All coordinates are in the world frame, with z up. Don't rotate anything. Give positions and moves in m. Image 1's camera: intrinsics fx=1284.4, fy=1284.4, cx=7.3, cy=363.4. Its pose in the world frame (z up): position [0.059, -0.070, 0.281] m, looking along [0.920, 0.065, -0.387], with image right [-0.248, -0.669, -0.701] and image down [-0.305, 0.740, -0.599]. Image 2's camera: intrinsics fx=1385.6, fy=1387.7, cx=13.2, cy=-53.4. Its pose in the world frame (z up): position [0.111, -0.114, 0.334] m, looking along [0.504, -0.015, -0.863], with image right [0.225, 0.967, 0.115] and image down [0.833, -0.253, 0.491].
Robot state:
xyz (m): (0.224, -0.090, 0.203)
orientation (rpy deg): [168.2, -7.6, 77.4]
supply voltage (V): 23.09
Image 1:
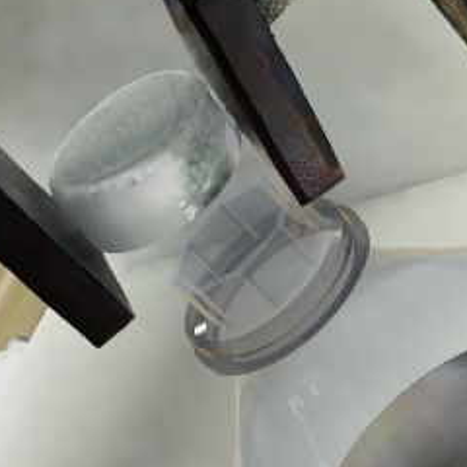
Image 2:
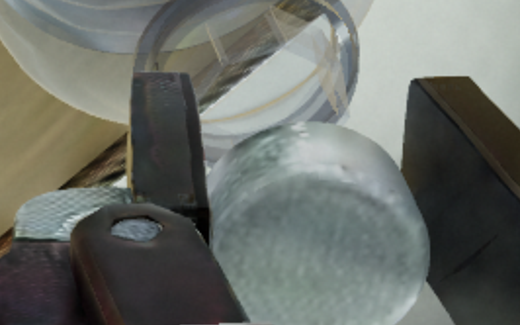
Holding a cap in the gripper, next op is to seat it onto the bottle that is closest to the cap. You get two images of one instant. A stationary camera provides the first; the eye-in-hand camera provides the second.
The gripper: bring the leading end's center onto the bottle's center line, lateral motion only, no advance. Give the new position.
(0.215, -0.091, 0.203)
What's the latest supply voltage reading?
23.09 V
